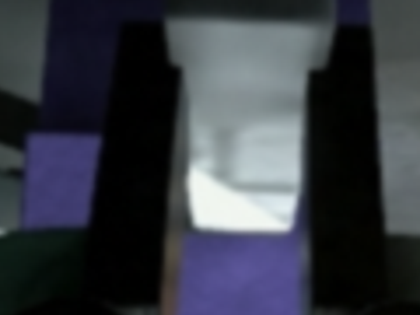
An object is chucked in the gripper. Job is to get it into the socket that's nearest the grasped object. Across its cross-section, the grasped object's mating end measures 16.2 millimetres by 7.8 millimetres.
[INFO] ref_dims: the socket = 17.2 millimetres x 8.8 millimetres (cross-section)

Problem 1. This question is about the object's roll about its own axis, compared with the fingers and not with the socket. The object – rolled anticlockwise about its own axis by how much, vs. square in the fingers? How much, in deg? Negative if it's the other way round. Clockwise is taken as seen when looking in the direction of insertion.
0
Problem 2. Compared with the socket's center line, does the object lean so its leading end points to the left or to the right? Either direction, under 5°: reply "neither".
neither
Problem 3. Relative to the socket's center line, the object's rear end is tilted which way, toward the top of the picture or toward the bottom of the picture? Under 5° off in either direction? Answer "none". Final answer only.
Up
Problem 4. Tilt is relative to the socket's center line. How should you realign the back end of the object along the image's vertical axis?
Tilt it down
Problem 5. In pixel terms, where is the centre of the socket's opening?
(230, 203)
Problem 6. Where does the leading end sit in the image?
(244, 207)
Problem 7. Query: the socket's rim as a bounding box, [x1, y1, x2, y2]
[176, 175, 282, 232]
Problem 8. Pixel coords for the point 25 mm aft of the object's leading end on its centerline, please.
(246, 180)
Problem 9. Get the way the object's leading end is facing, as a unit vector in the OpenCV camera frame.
[-0.09, 0.37, 0.92]
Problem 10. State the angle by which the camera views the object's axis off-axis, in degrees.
9
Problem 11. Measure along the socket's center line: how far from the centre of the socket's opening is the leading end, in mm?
Hard to tell from nearly end-on: roughly 0 to 6 mm. A look from the side would settle it.
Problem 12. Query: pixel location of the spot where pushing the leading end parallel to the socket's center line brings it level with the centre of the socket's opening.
(244, 207)
